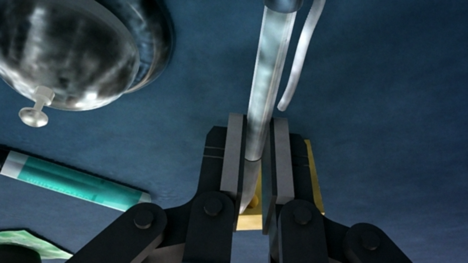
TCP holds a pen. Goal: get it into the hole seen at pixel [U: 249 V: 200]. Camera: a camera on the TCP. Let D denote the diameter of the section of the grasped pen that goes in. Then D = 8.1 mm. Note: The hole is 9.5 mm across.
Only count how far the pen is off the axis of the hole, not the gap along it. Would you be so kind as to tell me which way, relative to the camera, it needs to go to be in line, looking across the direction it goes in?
Away from the camera
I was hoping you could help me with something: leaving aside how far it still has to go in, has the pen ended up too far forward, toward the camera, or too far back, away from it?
forward
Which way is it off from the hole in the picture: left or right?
Left
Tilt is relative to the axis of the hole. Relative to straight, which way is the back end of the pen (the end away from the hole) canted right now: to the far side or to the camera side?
Far side
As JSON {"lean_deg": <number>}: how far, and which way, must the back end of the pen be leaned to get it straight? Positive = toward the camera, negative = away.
{"lean_deg": 2}
